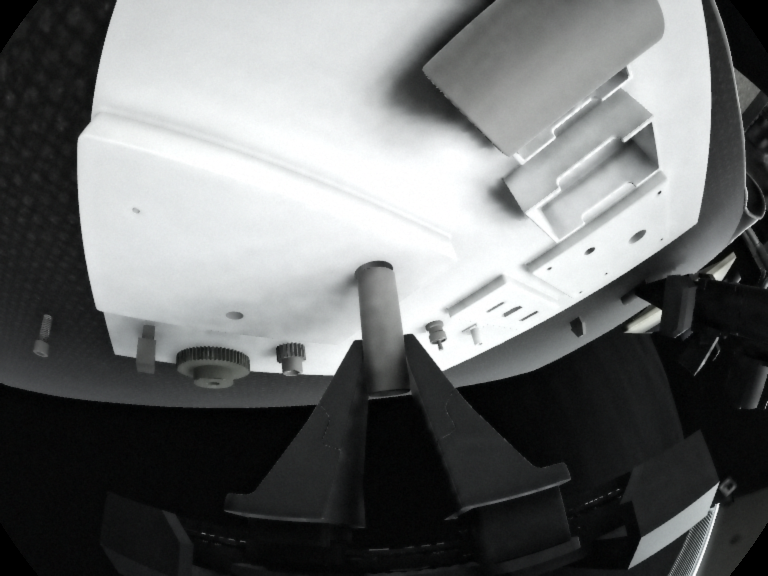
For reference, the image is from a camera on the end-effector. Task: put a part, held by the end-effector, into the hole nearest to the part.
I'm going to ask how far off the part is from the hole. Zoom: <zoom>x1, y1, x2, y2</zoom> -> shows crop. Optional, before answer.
<zoom>260, 230, 460, 430</zoom>
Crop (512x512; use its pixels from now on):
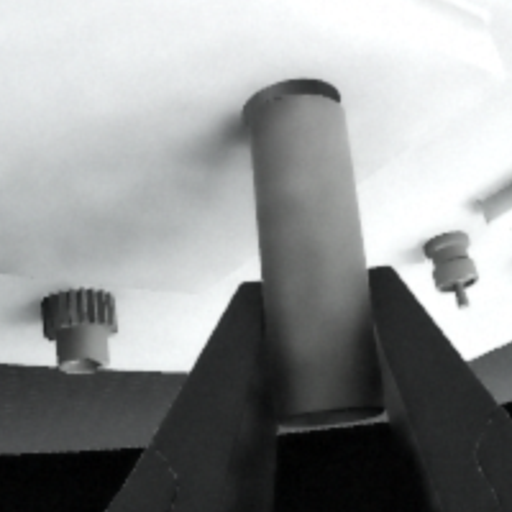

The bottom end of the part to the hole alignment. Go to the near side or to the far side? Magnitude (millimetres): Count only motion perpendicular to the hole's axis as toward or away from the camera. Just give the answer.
Far side, 2 mm

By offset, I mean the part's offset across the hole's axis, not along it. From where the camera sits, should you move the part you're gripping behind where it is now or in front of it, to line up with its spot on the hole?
Behind

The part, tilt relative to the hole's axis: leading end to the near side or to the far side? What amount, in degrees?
Near side, 3 degrees

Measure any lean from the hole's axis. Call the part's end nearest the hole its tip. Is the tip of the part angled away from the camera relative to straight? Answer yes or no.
no

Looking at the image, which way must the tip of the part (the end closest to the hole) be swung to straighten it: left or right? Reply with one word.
left

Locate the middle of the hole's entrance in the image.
[291, 108]

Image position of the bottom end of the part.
[297, 117]

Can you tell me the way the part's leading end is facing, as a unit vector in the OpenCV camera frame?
[-0.11, -0.89, 0.44]

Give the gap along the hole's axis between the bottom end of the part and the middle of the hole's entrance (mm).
3 mm

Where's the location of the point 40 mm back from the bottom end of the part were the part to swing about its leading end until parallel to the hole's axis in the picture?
[349, 350]

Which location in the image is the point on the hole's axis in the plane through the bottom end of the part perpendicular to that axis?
[294, 122]

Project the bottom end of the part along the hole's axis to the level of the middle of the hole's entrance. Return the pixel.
[293, 102]
